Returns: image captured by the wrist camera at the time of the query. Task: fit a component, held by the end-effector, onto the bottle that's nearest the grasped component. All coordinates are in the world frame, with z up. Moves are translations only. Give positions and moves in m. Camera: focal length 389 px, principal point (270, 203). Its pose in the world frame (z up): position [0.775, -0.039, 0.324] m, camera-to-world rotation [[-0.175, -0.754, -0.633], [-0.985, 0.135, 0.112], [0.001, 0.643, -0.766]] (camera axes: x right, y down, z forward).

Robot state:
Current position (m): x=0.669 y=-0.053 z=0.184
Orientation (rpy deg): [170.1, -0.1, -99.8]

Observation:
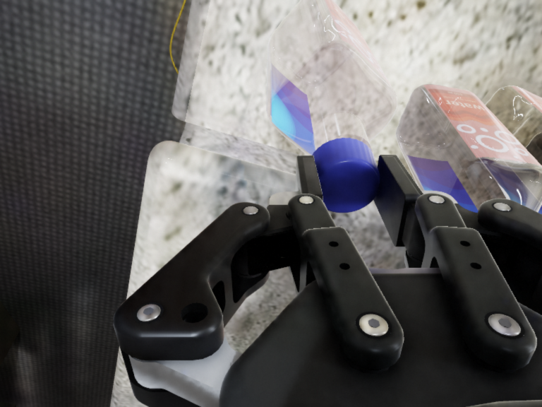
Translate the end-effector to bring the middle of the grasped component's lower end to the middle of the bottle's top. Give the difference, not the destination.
x=0.002 y=-0.002 z=-0.003
